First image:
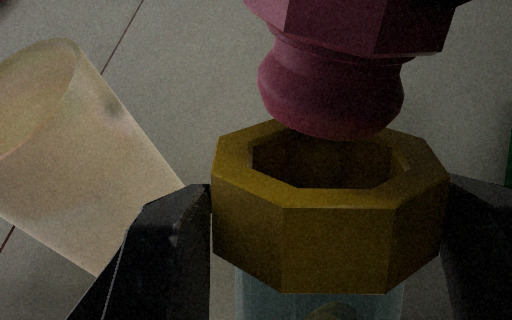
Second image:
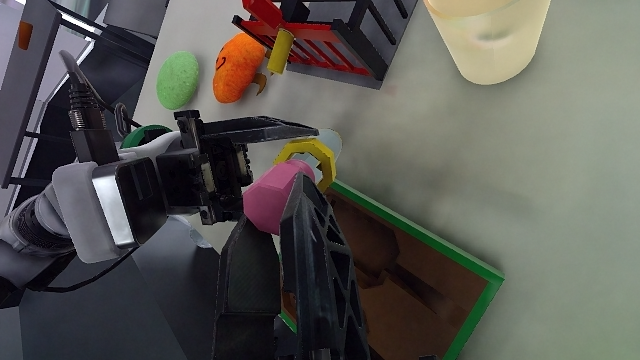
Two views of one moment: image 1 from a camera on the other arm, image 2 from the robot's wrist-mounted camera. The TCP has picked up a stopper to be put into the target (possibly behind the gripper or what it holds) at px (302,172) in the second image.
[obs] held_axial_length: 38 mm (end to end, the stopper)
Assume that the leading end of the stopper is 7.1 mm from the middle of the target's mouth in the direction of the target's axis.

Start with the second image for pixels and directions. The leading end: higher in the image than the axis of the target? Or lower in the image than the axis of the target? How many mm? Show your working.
Leading end at (299, 174), target at (302, 172)
Gap along the axis ≈ 7.1 mm
Pushed straight in, it lands at (302, 170)
Its miss has a component of 1.2 px up in the image
Scale that way ≈ 1.61 px/mm
Offset = 1.2 / 1.61 = 0.7 mm
Answer: 0.7 mm higher

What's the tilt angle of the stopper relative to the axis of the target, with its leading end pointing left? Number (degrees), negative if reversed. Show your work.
Leading end at (299, 174)
30 mm back along its center line: (276, 202)
If it were straight, that would be at (282, 194)
The difference has a component of 6.3 px left
At about 2.04 px/mm, that's 6.3 / 2.04 = 3.1 mm
Its rear end leans asin(3.1 / 30) = 6° that way, so its leading end points right
Answer: -6

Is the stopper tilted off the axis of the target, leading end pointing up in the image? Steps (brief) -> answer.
Leading end at (299, 174)
30 mm back along its center line: (276, 202)
If it were straight, that would be at (282, 194)
The difference has a component of 9.5 px down in the image
At about 1.97 px/mm, that's 9.5 / 1.97 = 4.8 mm
Its rear end leans asin(4.8 / 30) = 9° that way, so its leading end points up in the image
Answer: Yes
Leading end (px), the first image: (323, 111)
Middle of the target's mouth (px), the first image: (325, 154)
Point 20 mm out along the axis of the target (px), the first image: (333, 25)
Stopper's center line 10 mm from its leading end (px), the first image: (338, 49)
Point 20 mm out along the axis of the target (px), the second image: (293, 183)
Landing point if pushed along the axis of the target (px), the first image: (321, 154)
